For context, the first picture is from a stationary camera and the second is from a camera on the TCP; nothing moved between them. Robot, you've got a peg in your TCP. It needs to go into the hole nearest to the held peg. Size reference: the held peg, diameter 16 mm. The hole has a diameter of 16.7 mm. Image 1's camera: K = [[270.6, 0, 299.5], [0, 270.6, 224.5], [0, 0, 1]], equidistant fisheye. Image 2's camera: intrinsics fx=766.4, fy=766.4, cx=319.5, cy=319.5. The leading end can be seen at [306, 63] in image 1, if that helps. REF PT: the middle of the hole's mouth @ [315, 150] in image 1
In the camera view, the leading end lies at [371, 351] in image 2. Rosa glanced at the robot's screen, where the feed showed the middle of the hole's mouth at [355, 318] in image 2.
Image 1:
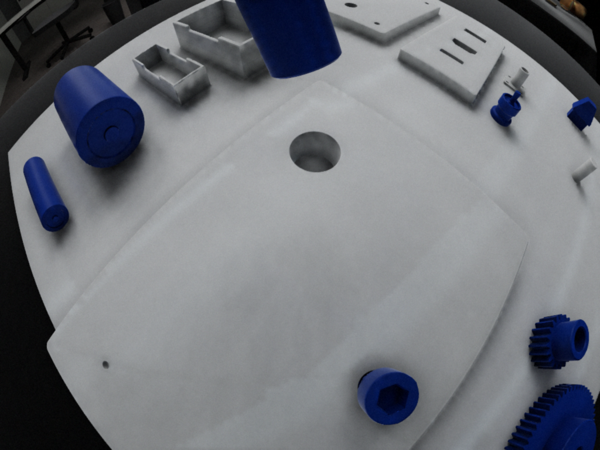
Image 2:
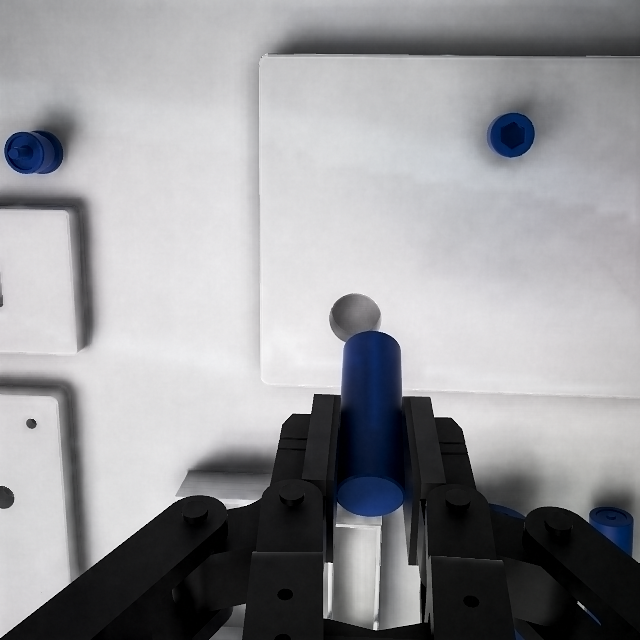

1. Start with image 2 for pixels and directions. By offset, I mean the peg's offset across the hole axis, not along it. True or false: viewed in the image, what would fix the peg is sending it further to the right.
False
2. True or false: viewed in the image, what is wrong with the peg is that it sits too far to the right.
True
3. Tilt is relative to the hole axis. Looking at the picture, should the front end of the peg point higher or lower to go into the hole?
lower
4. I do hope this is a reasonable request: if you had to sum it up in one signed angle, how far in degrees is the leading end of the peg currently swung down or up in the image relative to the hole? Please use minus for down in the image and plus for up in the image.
+27°
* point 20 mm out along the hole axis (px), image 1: [319, 106]
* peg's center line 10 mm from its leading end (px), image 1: [289, 22]
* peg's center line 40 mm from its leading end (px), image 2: [370, 465]
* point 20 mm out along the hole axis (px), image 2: [353, 334]
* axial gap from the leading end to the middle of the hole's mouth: 0.0369 m
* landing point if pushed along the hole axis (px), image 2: [372, 320]
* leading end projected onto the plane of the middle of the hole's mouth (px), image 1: [303, 160]
